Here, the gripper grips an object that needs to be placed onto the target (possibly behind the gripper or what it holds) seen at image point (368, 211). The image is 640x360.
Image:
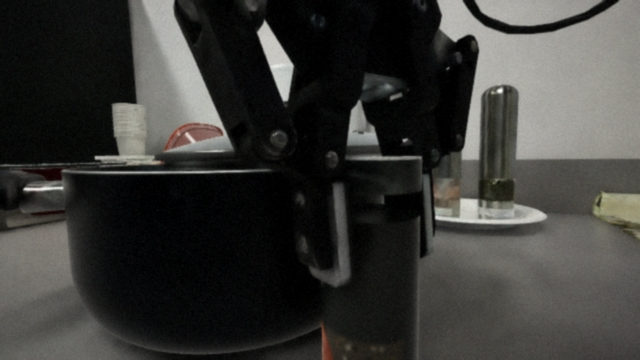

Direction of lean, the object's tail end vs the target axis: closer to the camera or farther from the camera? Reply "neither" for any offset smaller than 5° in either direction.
neither
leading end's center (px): (369, 188)
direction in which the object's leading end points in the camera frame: [0.01, 1.00, 0.08]
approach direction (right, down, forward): [0.01, 1.00, 0.08]
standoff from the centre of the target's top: 9.7 mm
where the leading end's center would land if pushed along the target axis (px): (369, 211)
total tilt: 0°
